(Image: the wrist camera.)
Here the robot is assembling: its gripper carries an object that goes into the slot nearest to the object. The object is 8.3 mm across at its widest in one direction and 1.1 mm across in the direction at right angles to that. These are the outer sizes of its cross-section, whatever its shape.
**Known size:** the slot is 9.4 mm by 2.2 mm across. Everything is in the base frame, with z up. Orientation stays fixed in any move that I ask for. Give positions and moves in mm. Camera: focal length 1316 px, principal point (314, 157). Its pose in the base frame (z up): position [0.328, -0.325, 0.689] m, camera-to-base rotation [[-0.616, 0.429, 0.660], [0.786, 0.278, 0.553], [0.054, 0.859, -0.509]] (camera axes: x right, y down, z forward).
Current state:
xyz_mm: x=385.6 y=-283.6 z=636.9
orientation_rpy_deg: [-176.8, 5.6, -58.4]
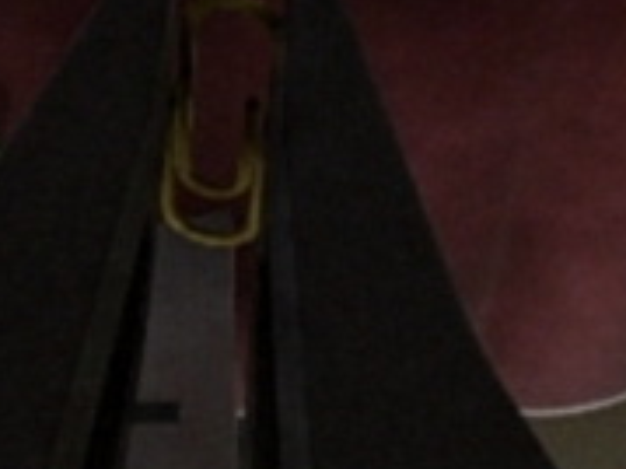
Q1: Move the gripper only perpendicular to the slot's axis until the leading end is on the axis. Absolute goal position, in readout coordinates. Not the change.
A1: x=388.8 y=-288.7 z=640.8
